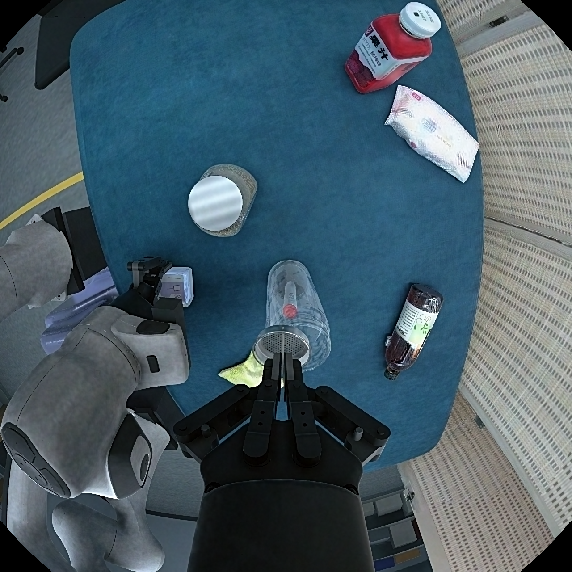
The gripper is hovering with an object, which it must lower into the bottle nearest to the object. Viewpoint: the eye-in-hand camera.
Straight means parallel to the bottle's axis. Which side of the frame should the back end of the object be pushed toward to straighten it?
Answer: Right
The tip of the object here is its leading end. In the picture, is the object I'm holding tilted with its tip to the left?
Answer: No
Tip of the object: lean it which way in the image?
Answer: Left
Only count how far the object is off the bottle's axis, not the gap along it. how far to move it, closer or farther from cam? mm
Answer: farther, 16 mm
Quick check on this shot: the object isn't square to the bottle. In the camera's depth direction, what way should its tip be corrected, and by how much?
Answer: Away from the camera, 9°
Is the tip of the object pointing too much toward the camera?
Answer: Yes
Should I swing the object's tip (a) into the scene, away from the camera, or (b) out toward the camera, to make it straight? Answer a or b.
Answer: a
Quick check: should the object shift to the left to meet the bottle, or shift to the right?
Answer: It should shift to the right.
